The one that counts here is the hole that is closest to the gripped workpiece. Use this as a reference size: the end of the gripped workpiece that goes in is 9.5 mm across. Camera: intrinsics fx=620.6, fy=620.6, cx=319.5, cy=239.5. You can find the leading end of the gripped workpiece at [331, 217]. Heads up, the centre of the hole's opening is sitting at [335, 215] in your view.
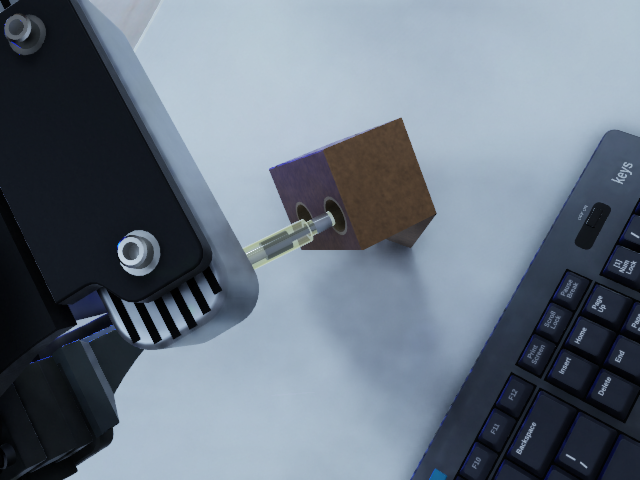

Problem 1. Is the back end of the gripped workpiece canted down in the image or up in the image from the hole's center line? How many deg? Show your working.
Leading end at [331, 217]
30 mm back along its center line: [265, 250]
If it were straight, that would be at [267, 247]
The difference has a component of 2.0 px down in the image
At about 2.57 px/mm, that's 2.0 / 2.57 = 0.8 mm
Its back end leans asin(0.8 / 30) = 2° that way, so its leading end points up in the image
Answer: 2° down

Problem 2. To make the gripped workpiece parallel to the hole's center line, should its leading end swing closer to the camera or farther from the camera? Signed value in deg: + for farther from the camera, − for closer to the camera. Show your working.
If it were straight, the gripped workpiece would be seen about 66° from end-on
It's seen about 72° from end-on
Its back end leans 72 - 66 = 6° farther from the camera, so its leading end points closer to the camera
Answer: 6

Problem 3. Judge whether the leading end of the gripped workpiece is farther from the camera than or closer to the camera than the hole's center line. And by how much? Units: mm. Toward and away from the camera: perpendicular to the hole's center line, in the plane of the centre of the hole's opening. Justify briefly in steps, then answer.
Leading end at [331, 217], hole at [335, 215]
Gap along the axis ≈ 2.1 mm
Pushed straight in, it lands at [335, 216]
Its miss has a component of 0.2 px closer to the camera
Scale that way ≈ 1.03 px/mm
Offset = 0.2 / 1.03 = 0.2 mm
Answer: 0.2 mm closer
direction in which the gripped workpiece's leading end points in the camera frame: [0.86, -0.43, 0.28]
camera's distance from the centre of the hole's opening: 25.2 cm
